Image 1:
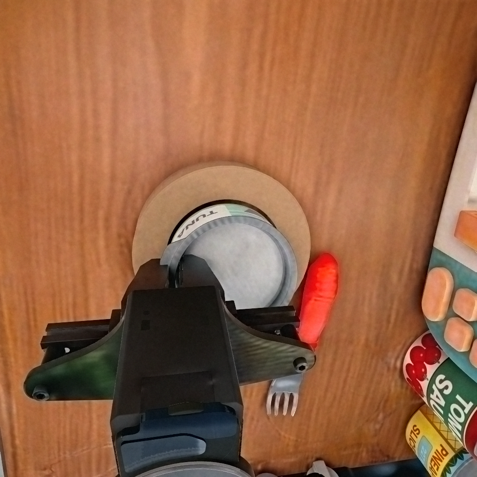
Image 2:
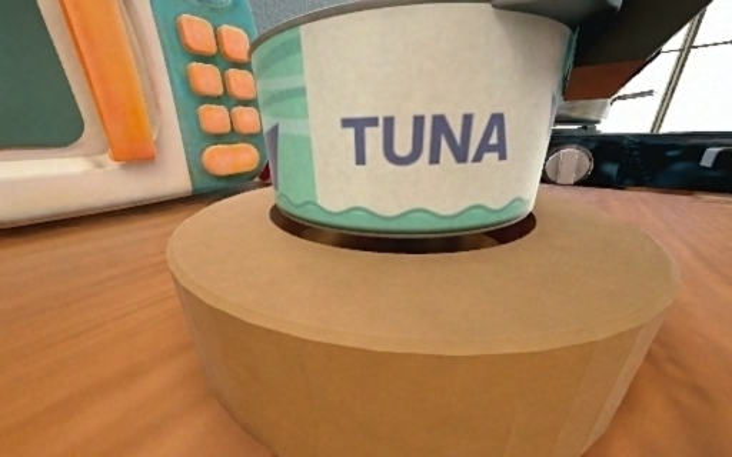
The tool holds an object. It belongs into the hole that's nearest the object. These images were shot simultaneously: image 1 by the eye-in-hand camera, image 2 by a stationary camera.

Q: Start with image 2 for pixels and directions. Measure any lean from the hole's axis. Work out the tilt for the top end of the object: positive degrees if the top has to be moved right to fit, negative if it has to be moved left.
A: +1.6°
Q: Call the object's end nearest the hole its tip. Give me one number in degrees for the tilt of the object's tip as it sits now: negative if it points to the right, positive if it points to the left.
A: -1.6°
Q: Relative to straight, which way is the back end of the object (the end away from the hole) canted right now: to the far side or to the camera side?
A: Camera side
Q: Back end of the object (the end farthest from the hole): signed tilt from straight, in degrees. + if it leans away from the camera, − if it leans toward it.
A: -2.3°
